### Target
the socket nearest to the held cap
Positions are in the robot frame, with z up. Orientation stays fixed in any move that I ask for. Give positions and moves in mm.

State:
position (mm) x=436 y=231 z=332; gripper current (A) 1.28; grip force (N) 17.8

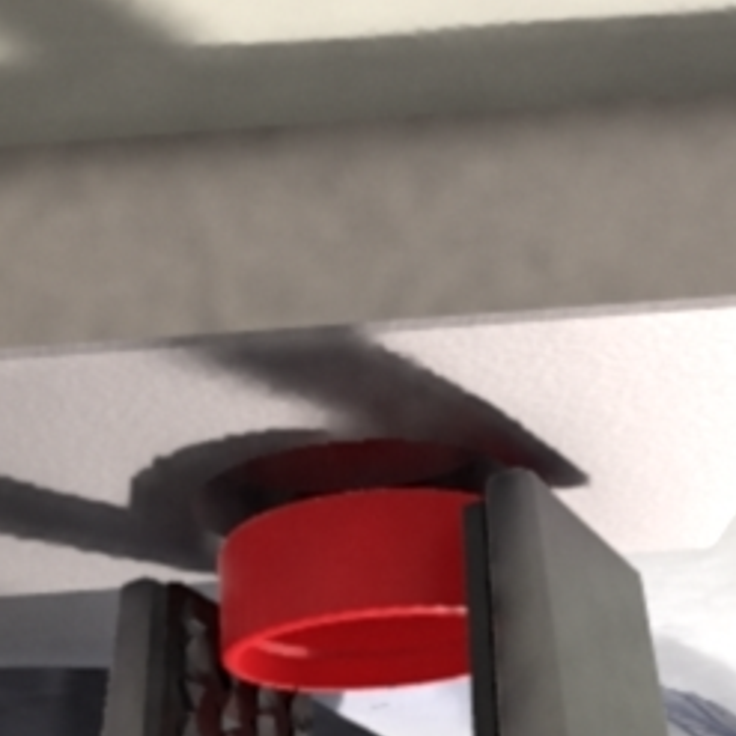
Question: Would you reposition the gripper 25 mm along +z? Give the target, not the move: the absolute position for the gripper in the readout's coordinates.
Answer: x=436 y=231 z=357
